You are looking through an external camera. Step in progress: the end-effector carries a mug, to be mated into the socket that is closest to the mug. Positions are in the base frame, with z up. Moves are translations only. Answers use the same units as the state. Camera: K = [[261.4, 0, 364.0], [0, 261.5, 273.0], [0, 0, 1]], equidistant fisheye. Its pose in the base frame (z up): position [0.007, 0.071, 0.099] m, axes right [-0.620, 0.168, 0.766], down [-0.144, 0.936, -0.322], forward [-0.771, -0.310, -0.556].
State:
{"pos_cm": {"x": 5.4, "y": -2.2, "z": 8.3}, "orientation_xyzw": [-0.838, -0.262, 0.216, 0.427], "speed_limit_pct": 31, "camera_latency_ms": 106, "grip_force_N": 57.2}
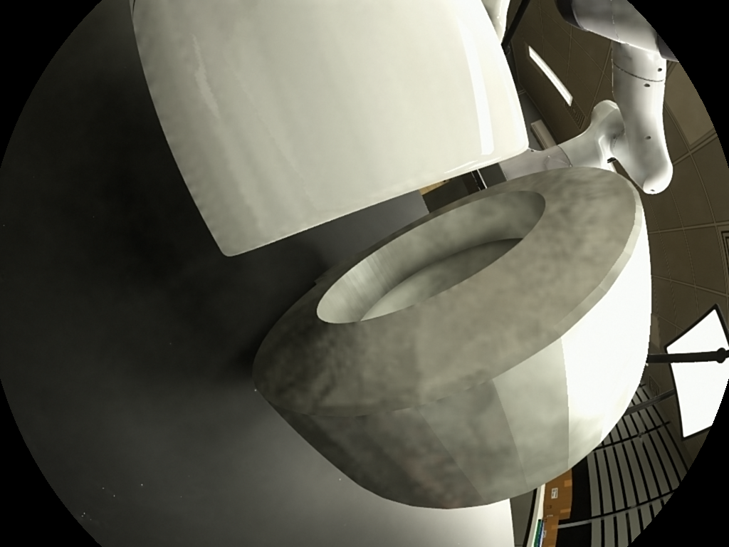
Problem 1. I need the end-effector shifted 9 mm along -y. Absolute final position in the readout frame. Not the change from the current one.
{"x": 5.4, "y": -3.1, "z": 8.3}
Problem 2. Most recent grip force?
57.2 N
